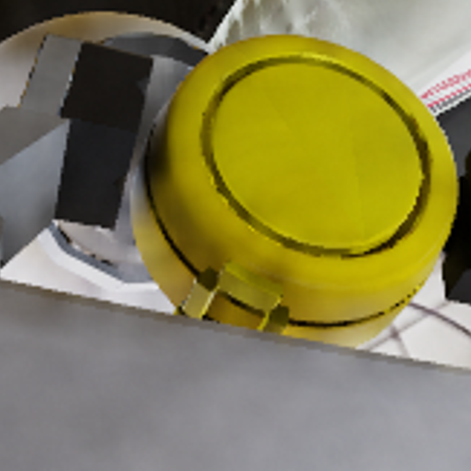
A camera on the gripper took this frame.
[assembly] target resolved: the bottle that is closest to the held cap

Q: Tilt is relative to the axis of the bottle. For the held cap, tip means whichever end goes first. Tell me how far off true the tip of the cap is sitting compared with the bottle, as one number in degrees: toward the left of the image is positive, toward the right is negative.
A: -3°
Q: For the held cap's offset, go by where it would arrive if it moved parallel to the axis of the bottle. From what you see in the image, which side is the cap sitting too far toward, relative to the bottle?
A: The right
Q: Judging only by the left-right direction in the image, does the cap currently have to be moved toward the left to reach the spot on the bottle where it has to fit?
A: Yes
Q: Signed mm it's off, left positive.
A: -15.7 mm
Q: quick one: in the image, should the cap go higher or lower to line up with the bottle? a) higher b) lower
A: a
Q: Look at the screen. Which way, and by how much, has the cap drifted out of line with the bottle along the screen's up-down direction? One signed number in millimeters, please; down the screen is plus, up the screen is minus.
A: +12.9 mm
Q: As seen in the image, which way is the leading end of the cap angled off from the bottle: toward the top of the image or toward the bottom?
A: bottom
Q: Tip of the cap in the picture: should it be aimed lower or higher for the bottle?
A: higher
